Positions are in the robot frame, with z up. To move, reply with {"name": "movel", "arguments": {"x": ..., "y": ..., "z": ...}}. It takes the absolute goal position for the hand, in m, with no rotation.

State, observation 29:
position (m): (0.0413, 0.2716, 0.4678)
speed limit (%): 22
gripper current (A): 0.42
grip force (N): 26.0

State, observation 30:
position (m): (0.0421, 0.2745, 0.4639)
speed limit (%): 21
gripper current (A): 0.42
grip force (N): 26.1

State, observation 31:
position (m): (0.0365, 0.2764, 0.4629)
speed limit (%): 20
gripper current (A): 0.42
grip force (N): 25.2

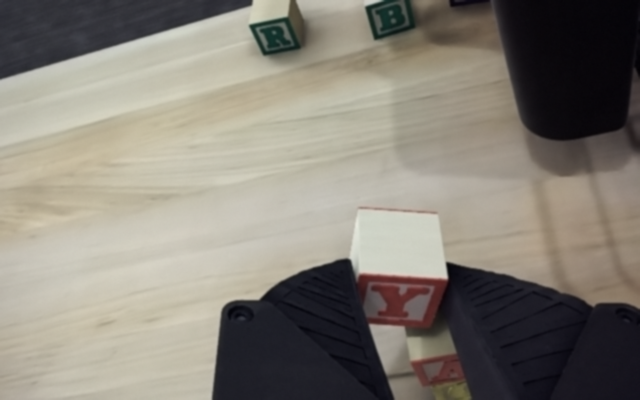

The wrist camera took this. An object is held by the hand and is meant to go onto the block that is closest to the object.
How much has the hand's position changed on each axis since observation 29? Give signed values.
(-0.0048, 0.0048, -0.0049)
